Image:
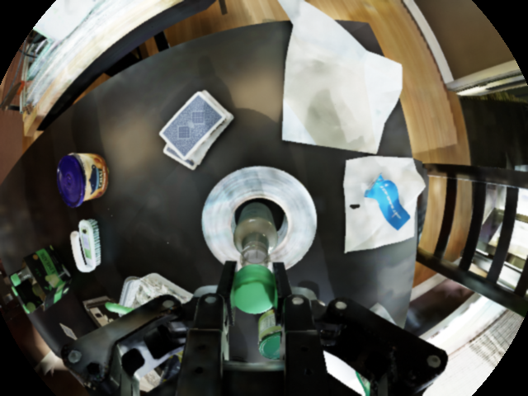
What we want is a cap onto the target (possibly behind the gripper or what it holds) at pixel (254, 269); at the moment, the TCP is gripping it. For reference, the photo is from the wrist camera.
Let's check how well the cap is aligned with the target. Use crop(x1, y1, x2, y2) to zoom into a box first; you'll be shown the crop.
crop(200, 230, 300, 330)
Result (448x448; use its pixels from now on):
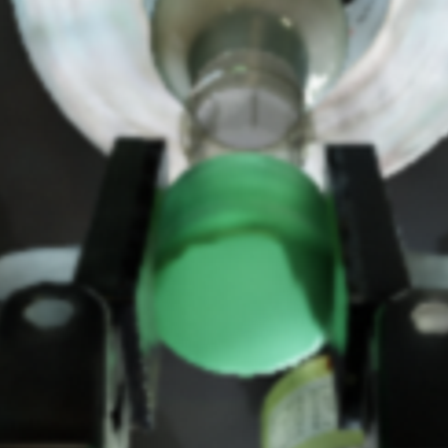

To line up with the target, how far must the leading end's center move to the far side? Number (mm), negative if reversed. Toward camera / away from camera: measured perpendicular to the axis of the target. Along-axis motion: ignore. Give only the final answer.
+6

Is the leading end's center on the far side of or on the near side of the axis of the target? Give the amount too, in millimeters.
6 mm to the near side

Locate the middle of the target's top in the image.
(245, 177)

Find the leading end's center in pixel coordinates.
(244, 227)

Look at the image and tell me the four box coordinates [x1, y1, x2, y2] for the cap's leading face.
[156, 151, 333, 295]

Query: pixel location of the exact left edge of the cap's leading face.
(155, 223)

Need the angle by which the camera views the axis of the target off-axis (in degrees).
30

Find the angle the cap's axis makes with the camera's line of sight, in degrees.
34

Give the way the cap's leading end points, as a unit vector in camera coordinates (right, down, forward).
[-0.04, -0.17, 0.98]

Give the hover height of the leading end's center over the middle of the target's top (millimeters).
25

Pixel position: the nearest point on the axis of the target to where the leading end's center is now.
(243, 259)

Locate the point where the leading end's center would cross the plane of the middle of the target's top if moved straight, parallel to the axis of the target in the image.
(246, 148)

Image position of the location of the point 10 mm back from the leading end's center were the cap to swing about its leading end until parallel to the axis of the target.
(243, 267)
